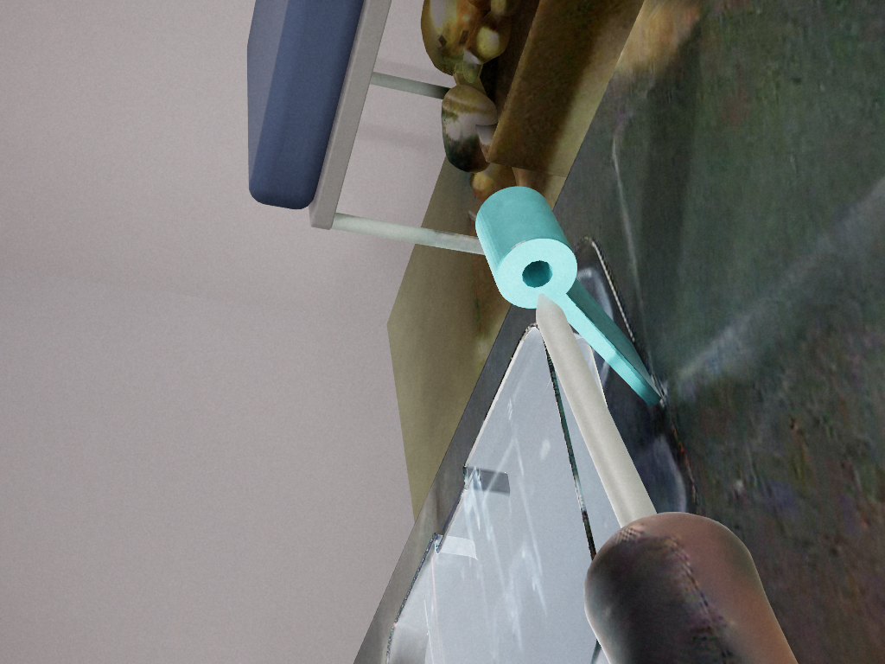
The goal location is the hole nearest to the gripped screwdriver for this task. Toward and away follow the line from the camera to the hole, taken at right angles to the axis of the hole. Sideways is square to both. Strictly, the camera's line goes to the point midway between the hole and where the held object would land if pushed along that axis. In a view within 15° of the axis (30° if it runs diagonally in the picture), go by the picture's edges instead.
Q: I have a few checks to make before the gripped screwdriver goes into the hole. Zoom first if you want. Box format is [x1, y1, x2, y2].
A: [420, 210, 620, 410]
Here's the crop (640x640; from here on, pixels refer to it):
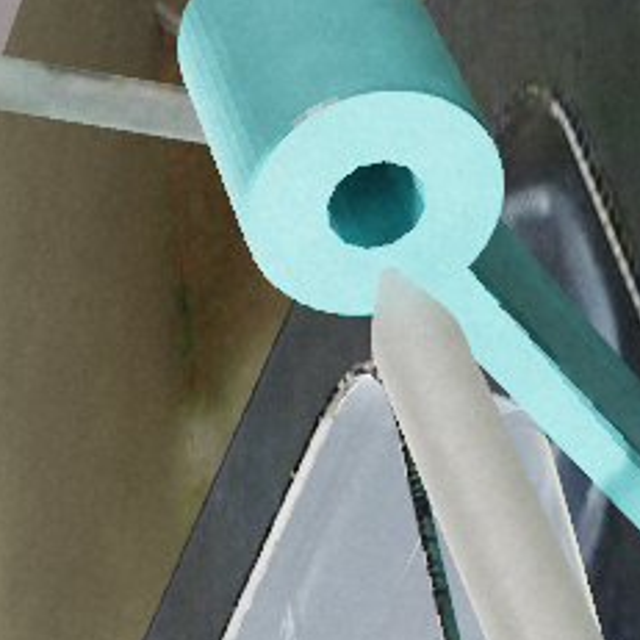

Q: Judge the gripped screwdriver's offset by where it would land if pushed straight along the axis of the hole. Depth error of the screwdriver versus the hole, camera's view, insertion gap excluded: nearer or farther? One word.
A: nearer

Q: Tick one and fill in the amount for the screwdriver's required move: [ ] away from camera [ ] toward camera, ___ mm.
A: Away from camera, 3 mm

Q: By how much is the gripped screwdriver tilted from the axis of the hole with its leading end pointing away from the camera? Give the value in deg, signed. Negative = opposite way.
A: 5

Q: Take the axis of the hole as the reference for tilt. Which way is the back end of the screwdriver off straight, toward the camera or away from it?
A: Toward the camera, by 5°.
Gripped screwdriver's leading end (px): [389, 277]
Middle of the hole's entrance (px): [376, 205]
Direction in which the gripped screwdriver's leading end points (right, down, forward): [-0.12, -0.51, 0.85]
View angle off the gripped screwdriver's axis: 31°
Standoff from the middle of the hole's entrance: 12 mm
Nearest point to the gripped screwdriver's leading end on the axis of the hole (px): [423, 310]
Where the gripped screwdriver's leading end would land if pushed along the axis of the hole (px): [343, 173]
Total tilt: 5°
